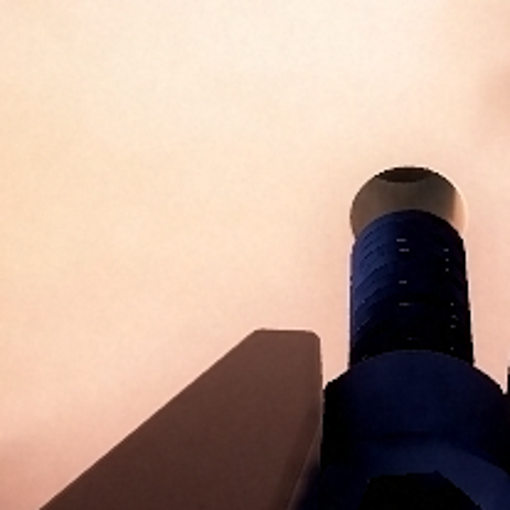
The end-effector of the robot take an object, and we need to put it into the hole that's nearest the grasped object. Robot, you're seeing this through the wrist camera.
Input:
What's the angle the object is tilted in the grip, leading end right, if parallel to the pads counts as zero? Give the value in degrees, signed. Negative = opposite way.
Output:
1
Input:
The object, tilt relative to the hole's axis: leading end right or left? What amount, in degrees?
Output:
Right, 1°
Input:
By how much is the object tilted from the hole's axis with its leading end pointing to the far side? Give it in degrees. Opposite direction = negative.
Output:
-1
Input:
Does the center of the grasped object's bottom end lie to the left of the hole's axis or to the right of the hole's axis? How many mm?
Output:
0 mm
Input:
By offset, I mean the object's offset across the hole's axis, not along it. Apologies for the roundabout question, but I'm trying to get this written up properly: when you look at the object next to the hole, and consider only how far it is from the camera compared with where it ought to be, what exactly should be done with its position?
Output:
Move it farther from the camera
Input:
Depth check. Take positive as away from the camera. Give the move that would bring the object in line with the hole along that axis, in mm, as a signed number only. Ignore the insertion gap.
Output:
+5
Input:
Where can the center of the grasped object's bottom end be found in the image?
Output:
(408, 254)
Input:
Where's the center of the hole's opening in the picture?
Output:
(408, 218)
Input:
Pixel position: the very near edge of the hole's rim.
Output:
(405, 167)
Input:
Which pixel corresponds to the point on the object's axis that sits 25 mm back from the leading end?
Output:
(414, 482)
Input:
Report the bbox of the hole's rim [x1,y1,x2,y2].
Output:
[351, 168, 464, 266]
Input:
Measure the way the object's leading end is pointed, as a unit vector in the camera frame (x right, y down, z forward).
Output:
[0.03, -0.46, 0.89]
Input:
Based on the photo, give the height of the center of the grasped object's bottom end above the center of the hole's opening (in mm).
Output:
15 mm
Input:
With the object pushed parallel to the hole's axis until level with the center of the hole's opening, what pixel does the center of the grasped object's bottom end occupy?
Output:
(402, 157)
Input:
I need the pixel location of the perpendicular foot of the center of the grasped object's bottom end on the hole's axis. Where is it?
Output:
(414, 318)
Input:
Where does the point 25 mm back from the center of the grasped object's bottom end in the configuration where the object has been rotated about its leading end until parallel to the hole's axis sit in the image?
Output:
(420, 475)
